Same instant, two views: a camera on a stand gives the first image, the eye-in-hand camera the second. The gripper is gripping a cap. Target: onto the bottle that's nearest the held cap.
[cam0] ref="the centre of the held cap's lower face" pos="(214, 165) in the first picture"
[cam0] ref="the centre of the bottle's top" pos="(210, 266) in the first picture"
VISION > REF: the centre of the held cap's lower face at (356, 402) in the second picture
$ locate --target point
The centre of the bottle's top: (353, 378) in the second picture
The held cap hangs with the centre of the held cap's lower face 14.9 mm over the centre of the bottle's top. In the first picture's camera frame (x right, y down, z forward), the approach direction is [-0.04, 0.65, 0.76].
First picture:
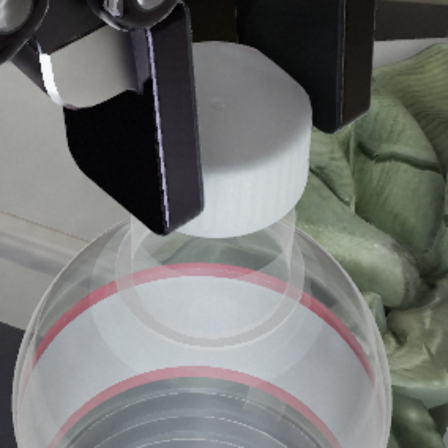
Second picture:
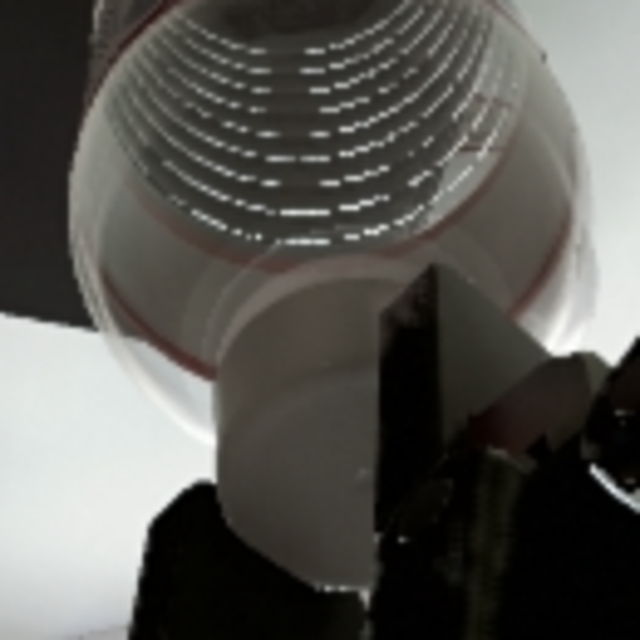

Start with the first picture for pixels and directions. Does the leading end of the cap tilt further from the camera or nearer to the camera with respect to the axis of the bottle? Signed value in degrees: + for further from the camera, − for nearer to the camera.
-1
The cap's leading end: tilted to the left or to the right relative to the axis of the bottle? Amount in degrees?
0°
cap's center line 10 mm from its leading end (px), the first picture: (216, 117)
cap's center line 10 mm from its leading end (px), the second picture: (363, 463)
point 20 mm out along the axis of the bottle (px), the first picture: (214, 179)
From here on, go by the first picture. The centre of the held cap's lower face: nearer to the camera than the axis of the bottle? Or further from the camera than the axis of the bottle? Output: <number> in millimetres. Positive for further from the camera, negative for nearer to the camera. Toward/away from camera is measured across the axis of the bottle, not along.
7.1
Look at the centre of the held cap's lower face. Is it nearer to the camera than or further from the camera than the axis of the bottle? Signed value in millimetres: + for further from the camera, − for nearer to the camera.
7.1
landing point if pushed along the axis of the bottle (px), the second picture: (346, 321)
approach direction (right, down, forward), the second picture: [-0.05, -0.51, 0.86]
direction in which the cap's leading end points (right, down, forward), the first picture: [-0.04, 0.66, 0.75]
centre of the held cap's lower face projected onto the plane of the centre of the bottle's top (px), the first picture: (211, 229)
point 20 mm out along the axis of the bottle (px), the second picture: (367, 492)
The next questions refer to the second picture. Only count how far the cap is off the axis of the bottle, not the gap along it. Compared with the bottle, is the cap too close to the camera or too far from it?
Too close
